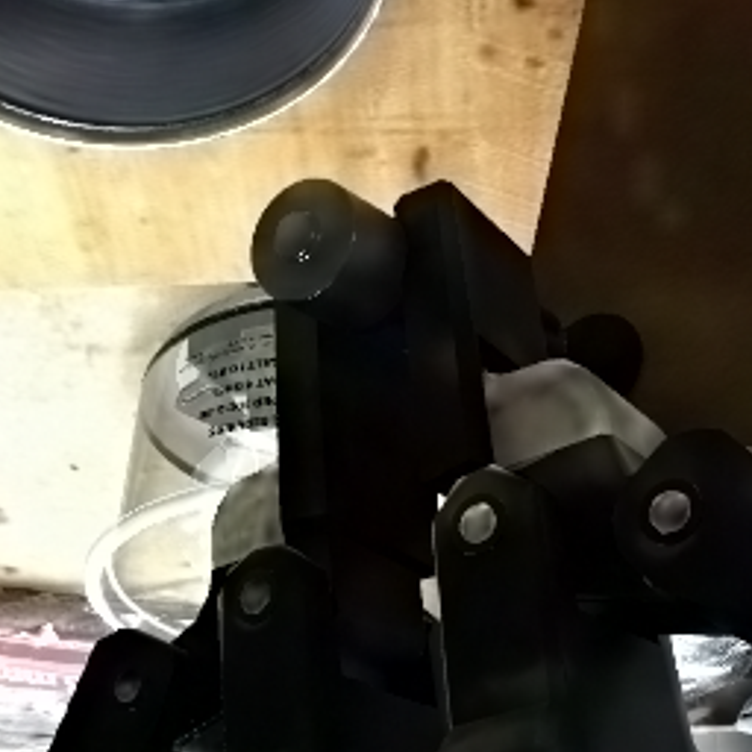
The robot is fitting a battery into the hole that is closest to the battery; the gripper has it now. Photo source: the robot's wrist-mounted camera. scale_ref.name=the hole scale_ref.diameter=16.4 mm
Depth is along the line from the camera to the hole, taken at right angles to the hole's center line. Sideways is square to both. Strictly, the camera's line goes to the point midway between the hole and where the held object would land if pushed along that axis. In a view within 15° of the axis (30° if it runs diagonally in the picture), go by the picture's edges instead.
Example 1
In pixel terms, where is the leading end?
(522, 353)
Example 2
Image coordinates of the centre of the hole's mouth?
(588, 367)
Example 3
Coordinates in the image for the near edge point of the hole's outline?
(626, 397)
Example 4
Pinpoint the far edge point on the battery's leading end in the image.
(487, 327)
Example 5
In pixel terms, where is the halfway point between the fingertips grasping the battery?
(405, 253)
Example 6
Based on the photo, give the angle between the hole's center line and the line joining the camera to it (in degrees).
41
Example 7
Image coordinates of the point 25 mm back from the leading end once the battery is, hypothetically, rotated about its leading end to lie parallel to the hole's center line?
(410, 264)
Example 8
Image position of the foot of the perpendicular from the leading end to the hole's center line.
(567, 350)
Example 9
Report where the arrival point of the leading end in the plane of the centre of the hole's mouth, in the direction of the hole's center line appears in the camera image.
(543, 370)
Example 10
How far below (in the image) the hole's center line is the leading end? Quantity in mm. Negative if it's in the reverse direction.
4
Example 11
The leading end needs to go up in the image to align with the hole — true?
Yes
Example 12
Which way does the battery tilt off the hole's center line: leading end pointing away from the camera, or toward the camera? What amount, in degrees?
12 deg away
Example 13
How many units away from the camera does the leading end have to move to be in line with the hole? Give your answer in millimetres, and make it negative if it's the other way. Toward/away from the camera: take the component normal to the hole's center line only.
-6
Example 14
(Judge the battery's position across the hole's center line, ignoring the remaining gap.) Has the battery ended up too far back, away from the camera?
Yes
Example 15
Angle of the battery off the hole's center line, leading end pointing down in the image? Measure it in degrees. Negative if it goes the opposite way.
-6
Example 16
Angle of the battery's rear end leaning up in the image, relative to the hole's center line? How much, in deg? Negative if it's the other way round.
-6
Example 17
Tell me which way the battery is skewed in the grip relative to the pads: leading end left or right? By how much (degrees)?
0 deg
